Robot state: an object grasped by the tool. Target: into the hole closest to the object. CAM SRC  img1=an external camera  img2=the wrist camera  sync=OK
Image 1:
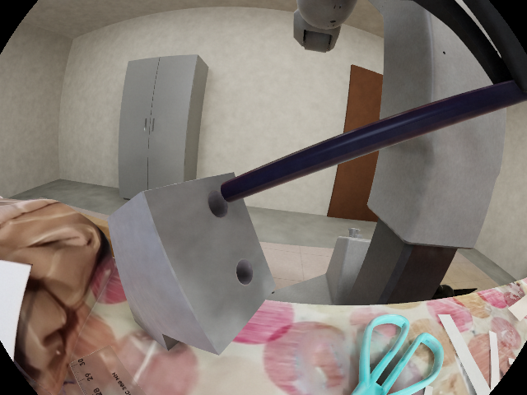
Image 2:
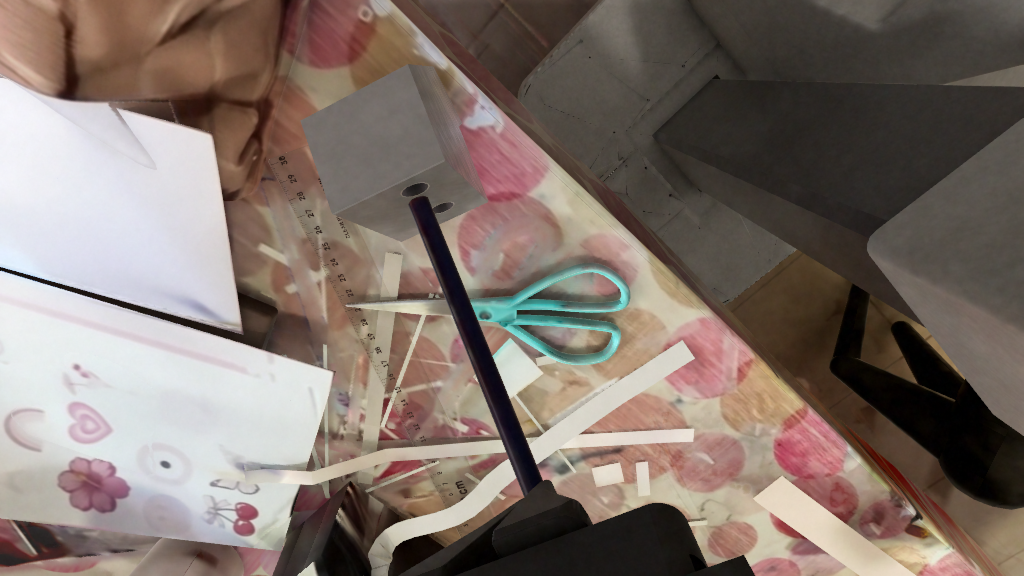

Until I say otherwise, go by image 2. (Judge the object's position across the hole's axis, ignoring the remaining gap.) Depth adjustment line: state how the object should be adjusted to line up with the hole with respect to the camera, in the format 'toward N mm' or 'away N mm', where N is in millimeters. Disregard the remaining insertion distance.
away 3 mm
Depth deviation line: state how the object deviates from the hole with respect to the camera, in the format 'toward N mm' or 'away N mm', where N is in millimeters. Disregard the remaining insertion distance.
toward 3 mm
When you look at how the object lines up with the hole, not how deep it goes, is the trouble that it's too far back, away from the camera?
No
